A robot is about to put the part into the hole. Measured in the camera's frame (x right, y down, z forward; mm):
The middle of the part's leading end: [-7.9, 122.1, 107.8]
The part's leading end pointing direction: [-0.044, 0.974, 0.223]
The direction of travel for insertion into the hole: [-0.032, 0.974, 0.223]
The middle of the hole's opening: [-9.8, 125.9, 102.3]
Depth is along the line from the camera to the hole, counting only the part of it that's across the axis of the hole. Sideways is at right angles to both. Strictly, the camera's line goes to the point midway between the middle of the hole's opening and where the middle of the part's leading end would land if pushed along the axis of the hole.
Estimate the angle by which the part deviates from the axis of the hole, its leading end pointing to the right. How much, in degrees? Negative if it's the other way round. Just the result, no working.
-1
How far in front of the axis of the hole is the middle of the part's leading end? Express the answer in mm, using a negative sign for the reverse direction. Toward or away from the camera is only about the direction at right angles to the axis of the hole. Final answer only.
-6
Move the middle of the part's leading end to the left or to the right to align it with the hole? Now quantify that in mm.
left, 2 mm
